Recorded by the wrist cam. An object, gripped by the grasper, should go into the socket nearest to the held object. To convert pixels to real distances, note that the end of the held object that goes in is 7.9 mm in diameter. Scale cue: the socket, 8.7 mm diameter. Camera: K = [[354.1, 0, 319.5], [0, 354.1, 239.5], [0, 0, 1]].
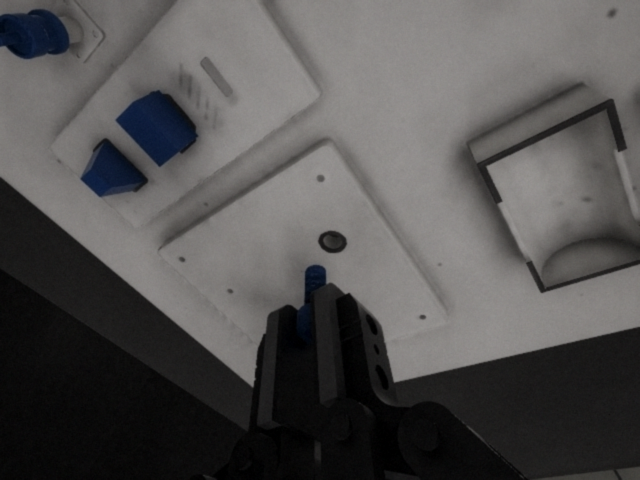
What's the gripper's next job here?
Swing the object's back end 11 degrees to the left, pivoting on its leading end. Move the object 4 mm to the right and 7 mm further from the camera. Then push it straight in.
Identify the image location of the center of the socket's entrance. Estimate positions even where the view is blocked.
[332, 242]
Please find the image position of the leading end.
[315, 271]
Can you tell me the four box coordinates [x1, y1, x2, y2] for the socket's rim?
[323, 234, 342, 249]
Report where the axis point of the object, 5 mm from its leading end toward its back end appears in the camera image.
[315, 281]
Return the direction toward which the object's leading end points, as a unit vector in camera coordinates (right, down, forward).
[-0.01, -0.64, 0.77]
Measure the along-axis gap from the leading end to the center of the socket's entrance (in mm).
29
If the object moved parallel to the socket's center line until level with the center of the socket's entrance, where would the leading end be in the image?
[327, 228]
